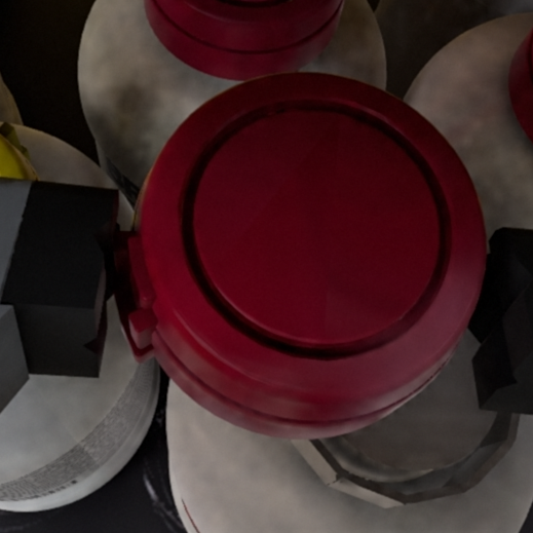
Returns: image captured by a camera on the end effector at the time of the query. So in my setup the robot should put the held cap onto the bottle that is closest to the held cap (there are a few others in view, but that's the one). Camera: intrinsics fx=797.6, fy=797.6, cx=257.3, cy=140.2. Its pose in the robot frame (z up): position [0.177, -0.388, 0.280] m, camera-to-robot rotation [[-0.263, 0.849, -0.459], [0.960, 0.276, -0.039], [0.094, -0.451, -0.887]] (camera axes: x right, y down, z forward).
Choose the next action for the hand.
Shift the held cap 22.8 mm right and 7.4 mm down in the image. Then push it straight on.
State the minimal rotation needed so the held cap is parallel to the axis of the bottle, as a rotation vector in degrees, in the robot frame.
[1, 0, 0]
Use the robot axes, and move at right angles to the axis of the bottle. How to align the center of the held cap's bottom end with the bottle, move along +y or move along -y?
+y
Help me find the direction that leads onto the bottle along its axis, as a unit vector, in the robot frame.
[0.00, 0.00, -1.00]
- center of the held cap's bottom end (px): (287, 268)
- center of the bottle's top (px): (408, 367)
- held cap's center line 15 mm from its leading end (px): (305, 229)
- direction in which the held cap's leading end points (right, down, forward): [-0.10, 0.44, 0.89]
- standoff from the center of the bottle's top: 26.4 mm
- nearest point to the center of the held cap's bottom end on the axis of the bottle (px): (460, 327)
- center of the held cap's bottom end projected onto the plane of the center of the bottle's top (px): (267, 318)
